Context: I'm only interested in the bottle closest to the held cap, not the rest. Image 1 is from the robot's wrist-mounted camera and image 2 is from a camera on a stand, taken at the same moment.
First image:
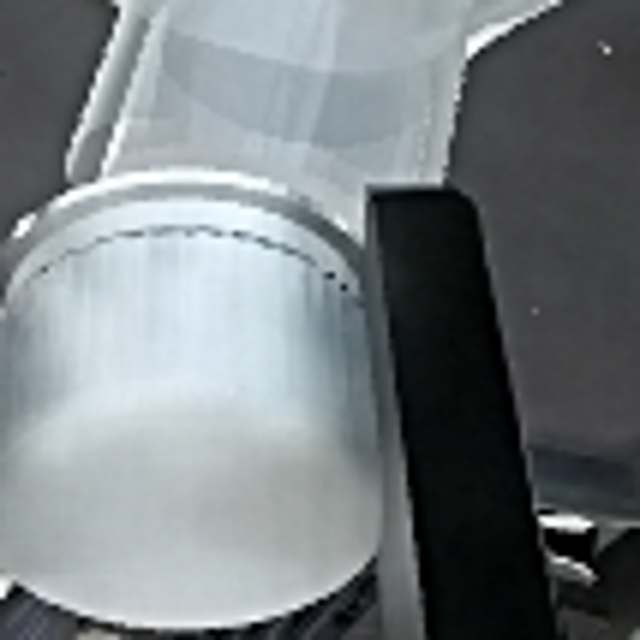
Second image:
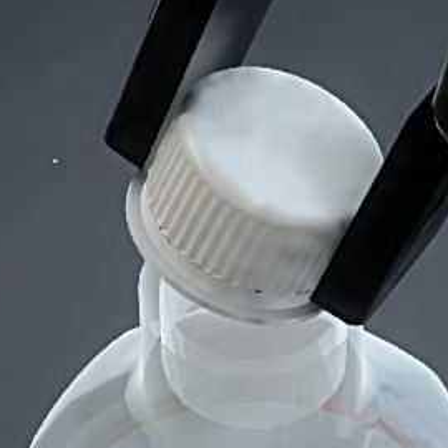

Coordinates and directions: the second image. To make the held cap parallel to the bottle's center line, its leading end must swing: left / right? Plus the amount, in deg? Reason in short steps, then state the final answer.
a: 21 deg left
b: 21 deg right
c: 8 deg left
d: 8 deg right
Leading end at (235, 238)
10 mm back along its center line: (266, 180)
If it were straight, that would be at (234, 183)
The difference has a component of 31.5 px right
At about 8.78 px/mm, that's 31.5 / 8.78 = 3.6 mm
Its rear end leans asin(3.6 / 10) = 21° that way, so its leading end points left
Answer: b
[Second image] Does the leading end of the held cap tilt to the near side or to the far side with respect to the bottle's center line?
Near side
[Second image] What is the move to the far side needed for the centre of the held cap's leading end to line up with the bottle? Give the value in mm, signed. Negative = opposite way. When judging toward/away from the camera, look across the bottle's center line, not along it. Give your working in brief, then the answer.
The second image: leading end at (235, 238), bottle at (254, 285)
The first image: leading end at (185, 303), bottle at (247, 228)
Let g be the gap along the axis, d the offset away from the second image's camera, and s the offset to the right in the second image
s ≈ -2.2 mm
In the second image it looks 5.3 mm out along the axis: 0.62 g + 0.78 d = 5.3
In the first image it looks 5.9 mm out along the axis: 0.91 g - 0.32 d - 0.27 s = 5.9
Solving: g = 6.4 mm, d = 1.7 mm
Answer: -1.7
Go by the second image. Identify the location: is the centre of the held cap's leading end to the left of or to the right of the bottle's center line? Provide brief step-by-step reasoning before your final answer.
Leading end at (235, 238), bottle at (254, 285)
Gap along the axis ≈ 6.5 mm
Pushed straight on, it lands at (235, 273)
Its miss has a component of 19.2 px left
Scale that way ≈ 8.55 px/mm
Offset = 19.2 / 8.55 = 2.2 mm
Answer: Left
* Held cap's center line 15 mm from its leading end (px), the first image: (181, 504)
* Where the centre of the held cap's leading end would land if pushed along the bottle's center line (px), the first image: (208, 219)
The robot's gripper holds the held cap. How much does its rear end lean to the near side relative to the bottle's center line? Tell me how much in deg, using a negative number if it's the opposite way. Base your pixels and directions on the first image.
18
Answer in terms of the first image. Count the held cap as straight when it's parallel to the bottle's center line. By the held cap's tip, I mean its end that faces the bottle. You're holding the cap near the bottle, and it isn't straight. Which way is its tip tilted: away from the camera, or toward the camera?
away
